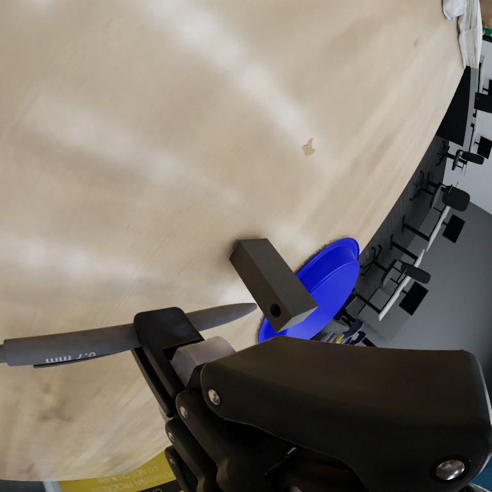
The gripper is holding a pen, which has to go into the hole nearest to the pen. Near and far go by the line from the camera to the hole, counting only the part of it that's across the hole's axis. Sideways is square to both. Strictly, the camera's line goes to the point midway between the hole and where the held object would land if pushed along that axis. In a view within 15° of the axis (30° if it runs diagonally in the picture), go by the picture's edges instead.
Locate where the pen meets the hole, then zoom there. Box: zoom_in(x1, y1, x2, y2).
zoom_in(210, 250, 310, 350)
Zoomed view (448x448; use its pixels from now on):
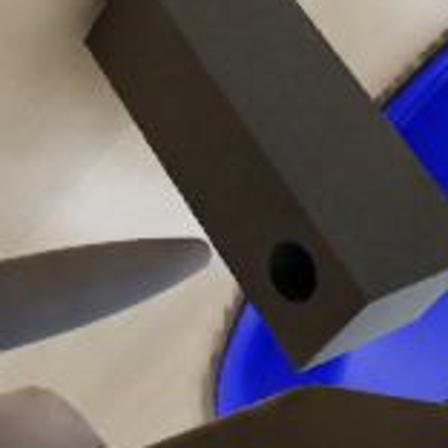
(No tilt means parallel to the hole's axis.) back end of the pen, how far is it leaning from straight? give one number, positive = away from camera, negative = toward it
-10°
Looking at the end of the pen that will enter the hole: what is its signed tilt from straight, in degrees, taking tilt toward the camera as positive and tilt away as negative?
-10°
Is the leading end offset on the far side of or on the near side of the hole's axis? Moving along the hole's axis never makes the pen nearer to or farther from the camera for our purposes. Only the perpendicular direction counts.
Near side
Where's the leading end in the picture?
(202, 252)
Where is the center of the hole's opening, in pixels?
(292, 271)
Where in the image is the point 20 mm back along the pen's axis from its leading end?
(98, 281)
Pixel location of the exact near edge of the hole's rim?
(314, 265)
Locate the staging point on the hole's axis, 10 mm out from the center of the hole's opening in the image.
(245, 288)
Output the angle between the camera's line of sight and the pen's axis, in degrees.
41
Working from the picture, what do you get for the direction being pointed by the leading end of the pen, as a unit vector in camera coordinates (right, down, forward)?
[0.66, 0.00, 0.76]
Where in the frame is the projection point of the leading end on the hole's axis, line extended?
(182, 309)
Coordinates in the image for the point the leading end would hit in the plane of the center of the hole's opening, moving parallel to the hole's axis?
(313, 218)
